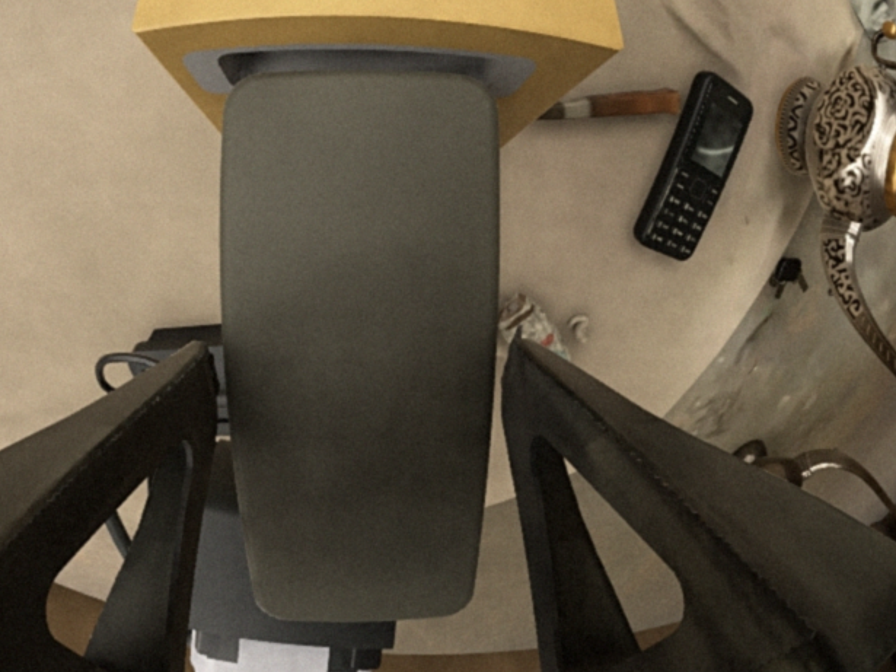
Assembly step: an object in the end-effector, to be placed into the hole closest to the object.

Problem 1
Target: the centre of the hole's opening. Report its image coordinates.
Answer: (359, 69)

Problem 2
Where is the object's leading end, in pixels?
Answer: (361, 76)

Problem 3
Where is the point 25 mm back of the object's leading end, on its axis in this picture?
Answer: (359, 196)

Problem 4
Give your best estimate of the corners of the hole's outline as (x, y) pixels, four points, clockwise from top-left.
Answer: (212, 54), (507, 60), (482, 93), (233, 89)

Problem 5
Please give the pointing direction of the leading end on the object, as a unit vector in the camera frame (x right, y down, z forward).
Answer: [0.00, -0.99, -0.11]

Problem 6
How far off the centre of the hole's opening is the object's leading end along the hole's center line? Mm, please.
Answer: 4.1 mm

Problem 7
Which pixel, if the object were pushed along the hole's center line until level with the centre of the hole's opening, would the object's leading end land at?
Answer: (361, 59)

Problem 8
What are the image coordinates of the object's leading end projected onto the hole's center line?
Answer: (359, 86)

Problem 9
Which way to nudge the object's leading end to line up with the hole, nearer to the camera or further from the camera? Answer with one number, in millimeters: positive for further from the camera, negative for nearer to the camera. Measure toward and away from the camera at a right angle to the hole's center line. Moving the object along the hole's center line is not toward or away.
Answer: 4.7

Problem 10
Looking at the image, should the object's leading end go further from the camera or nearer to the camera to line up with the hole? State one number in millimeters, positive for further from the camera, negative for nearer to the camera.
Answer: 4.7

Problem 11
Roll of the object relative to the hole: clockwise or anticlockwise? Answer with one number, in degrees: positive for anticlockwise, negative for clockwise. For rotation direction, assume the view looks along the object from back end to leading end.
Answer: 1

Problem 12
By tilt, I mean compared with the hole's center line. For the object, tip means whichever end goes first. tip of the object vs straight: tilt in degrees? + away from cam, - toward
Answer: -4°
